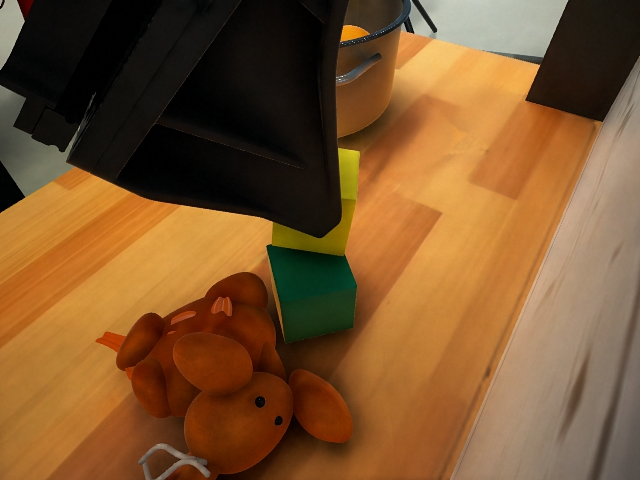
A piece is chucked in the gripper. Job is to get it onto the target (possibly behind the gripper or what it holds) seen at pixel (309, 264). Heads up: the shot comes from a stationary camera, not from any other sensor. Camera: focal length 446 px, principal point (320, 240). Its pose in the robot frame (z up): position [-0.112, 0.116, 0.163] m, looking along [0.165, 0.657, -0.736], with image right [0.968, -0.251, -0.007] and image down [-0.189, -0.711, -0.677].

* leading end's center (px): (311, 225)
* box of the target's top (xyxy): [265, 230, 358, 303]
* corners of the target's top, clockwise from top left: (265, 244), (336, 230), (358, 286), (279, 303)
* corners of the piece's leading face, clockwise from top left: (283, 196), (348, 206), (343, 257), (271, 246)
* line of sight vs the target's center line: 40 degrees
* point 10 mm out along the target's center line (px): (309, 247)
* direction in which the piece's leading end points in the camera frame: [-0.11, 0.68, 0.72]
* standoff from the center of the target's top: 3.1 mm
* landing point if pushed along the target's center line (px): (311, 230)

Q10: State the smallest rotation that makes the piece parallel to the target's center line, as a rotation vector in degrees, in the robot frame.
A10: [-1, -7, 0]

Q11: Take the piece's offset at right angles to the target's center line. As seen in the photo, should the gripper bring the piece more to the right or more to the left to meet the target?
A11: It should bring it more to the left.

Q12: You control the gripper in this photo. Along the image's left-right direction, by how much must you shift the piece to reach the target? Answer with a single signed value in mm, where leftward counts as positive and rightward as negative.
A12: +1.3 mm

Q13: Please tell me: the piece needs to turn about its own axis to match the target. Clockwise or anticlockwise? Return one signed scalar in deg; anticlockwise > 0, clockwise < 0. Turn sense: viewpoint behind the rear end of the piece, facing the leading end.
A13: 20

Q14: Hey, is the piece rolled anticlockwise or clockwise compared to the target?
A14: clockwise

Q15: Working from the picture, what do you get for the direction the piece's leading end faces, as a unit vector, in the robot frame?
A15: [-0.12, 0.01, -0.99]

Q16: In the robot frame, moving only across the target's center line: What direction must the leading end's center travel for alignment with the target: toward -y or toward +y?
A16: -y

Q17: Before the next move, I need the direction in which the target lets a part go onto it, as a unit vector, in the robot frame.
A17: [0.00, 0.00, -1.00]

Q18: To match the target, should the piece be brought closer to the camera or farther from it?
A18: Closer

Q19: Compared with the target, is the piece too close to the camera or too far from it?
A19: Too far
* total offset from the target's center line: 18.0 mm
